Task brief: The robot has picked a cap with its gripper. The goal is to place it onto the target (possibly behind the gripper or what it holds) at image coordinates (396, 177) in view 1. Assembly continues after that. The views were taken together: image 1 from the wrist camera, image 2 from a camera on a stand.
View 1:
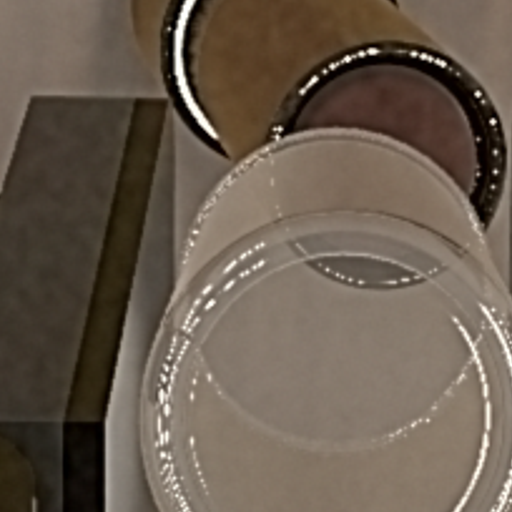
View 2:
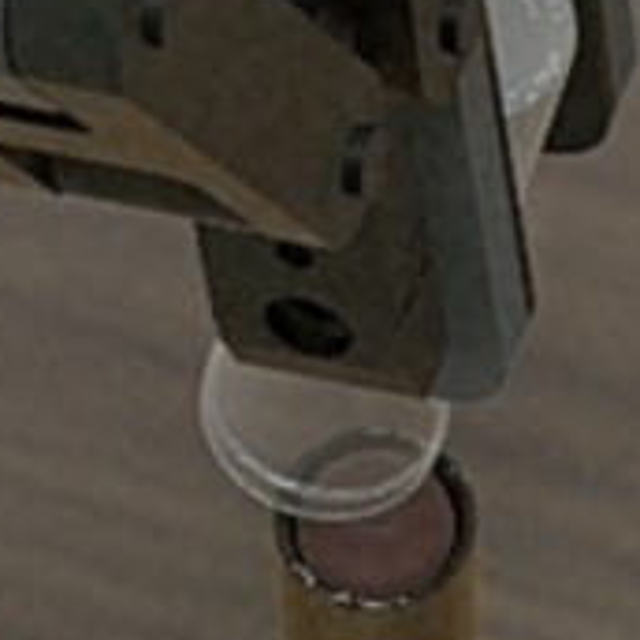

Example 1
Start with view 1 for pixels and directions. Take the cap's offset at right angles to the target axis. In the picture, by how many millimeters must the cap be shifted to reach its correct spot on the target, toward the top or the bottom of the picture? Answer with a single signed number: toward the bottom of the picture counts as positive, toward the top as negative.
-6 mm
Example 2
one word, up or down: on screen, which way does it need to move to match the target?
up
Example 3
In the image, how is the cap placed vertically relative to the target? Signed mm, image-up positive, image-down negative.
-6 mm
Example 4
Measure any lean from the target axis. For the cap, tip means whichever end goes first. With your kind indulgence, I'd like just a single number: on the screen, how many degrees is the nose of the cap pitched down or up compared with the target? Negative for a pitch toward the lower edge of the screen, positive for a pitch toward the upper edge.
-9°
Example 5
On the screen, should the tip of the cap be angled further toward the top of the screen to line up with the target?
Yes
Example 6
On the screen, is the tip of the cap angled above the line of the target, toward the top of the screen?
No
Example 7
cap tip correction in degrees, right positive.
-10
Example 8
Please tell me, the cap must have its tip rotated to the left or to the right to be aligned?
To the left.
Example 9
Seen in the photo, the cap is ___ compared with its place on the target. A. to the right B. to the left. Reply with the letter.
B
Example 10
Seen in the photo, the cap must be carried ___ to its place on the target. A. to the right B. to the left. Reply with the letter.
A
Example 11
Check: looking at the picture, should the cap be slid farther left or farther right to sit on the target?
Farther right
